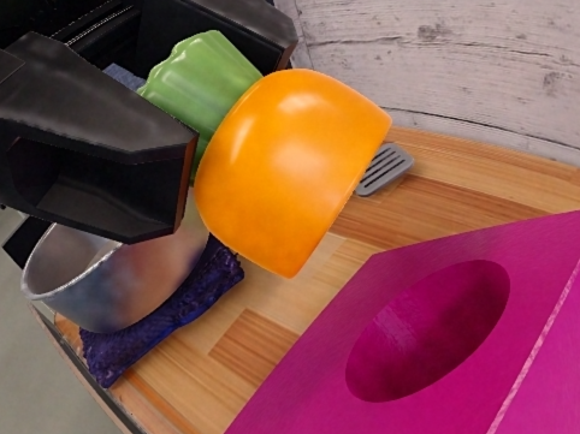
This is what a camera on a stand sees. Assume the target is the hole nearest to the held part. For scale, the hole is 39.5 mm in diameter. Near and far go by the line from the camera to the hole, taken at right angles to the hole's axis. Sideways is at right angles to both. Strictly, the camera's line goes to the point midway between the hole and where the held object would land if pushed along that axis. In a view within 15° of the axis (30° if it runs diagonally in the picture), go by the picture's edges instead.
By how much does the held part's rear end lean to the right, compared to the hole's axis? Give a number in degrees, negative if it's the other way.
-21
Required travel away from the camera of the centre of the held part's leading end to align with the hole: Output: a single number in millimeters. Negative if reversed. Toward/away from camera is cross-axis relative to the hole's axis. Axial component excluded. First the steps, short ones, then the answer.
Leading end at (340, 198), hole at (422, 323)
Gap along the axis ≈ 28.4 mm
Pushed straight in, it lands at (419, 302)
Its miss has a component of 19.0 px further from the camera
Scale that way ≈ 2.09 px/mm
Offset = 19.0 / 2.09 = 9.1 mm
Final answer: -9.1
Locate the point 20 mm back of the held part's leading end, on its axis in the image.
(254, 146)
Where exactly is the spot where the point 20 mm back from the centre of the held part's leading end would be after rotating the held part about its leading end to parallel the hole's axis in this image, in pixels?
(280, 117)
